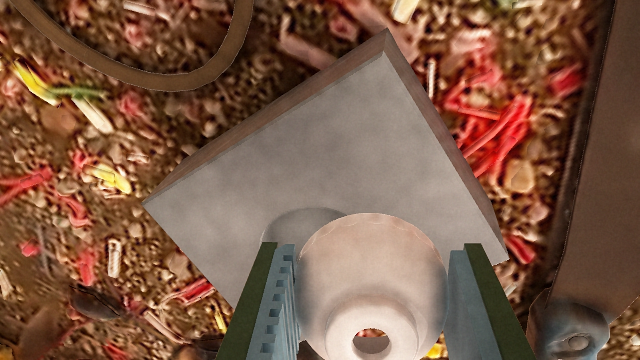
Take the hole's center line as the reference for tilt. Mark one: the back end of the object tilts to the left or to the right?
right
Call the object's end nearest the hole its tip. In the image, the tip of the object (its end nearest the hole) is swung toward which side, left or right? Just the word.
left
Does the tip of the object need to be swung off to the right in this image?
Yes.
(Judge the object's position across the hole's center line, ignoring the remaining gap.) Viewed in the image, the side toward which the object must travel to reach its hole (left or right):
Left
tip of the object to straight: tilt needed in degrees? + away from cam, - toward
-8.1°
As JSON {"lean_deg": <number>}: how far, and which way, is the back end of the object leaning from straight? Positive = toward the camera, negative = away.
{"lean_deg": 8.1}
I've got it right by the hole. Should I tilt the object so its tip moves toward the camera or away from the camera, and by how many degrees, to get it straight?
Tip toward the camera, 8.1°
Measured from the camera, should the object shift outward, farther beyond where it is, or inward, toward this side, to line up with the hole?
Outward
